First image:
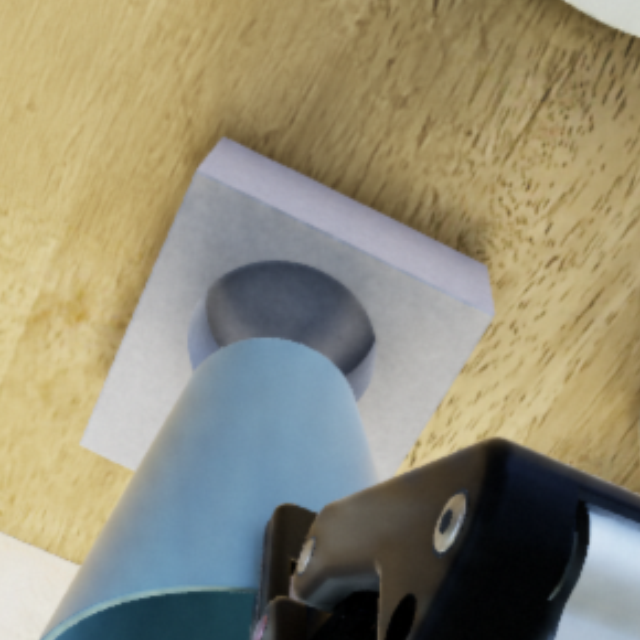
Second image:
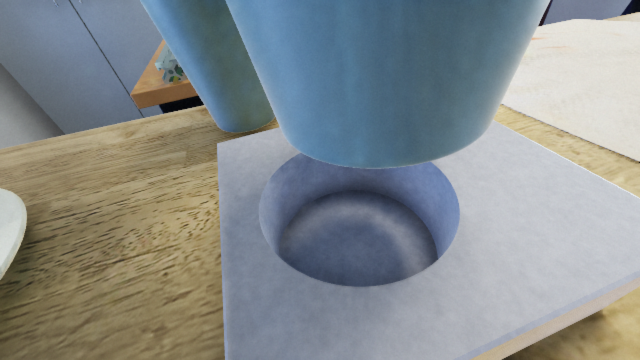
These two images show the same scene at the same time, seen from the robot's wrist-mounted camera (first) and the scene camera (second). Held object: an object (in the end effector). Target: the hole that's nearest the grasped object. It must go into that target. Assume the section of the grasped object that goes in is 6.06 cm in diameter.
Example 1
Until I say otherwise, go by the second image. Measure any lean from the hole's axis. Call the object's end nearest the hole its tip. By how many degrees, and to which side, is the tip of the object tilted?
3° to the right
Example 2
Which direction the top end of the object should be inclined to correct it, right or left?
It should be inclined to the right.
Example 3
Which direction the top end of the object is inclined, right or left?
It is inclined to the left.
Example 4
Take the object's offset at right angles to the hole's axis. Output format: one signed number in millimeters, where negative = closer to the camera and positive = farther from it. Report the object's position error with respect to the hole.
7.4
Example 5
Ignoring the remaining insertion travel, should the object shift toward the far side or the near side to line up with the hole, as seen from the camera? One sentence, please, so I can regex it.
It should shift toward the near side.
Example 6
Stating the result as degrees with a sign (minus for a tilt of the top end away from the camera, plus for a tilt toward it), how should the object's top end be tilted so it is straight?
+4°
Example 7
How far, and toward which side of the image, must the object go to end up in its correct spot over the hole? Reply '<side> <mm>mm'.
left 6.6mm
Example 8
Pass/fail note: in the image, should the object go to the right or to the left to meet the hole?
To the left
